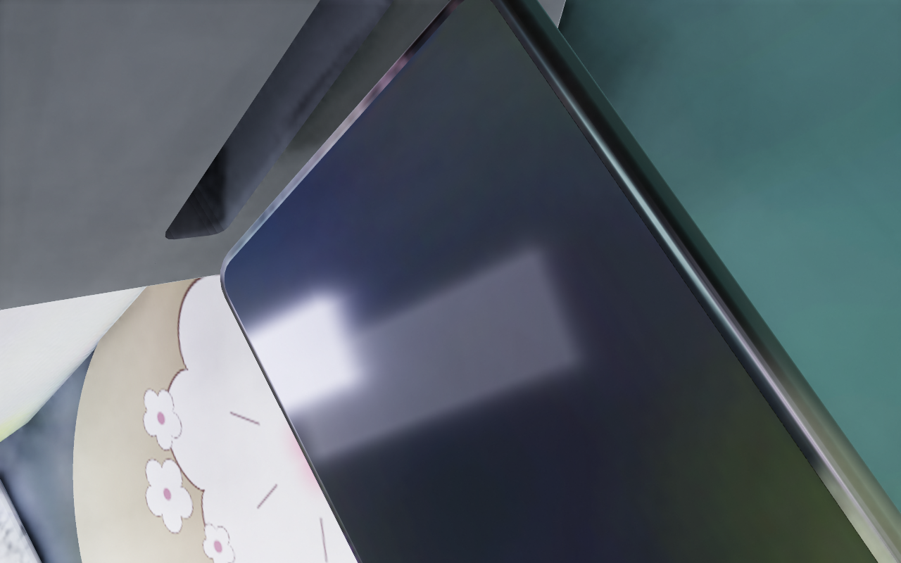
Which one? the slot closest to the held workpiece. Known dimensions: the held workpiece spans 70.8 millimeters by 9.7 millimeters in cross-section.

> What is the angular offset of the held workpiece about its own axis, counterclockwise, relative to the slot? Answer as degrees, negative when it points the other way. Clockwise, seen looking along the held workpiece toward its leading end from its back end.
-2

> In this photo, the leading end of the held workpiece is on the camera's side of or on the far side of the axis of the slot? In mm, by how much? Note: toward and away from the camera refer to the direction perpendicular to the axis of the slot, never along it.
3.7 mm to the camera's side

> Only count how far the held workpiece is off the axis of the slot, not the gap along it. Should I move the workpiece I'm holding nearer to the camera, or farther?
I should move it farther.
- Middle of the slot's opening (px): [293, 93]
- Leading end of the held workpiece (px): [344, 138]
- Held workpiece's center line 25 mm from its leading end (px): [424, 274]
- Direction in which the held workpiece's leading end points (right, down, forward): [-0.49, -0.83, 0.27]
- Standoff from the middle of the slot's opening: 13.6 mm
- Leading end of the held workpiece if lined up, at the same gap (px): [336, 157]
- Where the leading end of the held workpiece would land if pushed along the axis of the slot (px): [300, 73]
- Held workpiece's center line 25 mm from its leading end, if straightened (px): [433, 268]
